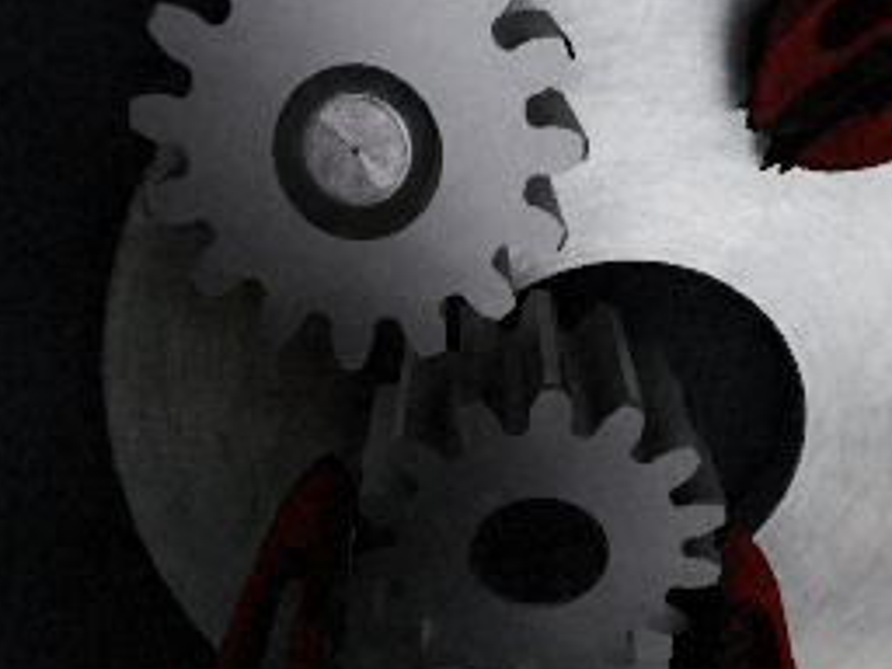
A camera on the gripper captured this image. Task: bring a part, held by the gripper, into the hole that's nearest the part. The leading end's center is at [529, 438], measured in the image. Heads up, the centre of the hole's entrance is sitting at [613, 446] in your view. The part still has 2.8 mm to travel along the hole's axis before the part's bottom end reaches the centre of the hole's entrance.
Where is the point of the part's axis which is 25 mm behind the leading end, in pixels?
[538, 553]

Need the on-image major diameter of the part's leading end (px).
320 px

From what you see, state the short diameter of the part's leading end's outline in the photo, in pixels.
275 px

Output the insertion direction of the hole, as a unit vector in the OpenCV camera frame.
[0.01, -0.53, 0.85]

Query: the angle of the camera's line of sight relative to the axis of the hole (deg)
29.1°

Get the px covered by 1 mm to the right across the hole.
7.5

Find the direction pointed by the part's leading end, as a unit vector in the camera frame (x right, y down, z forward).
[0.03, -0.58, 0.81]

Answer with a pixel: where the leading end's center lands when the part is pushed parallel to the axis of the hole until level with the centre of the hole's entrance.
[527, 429]

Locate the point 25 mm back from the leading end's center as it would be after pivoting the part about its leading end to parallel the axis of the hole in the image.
[543, 542]

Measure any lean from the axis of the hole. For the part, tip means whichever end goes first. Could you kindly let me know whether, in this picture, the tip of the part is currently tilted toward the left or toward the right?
The tip is tilted toward the right.

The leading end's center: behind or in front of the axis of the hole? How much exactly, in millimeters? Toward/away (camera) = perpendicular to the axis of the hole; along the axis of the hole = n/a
In front, 5.5 mm

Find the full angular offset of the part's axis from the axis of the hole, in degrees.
3.8°
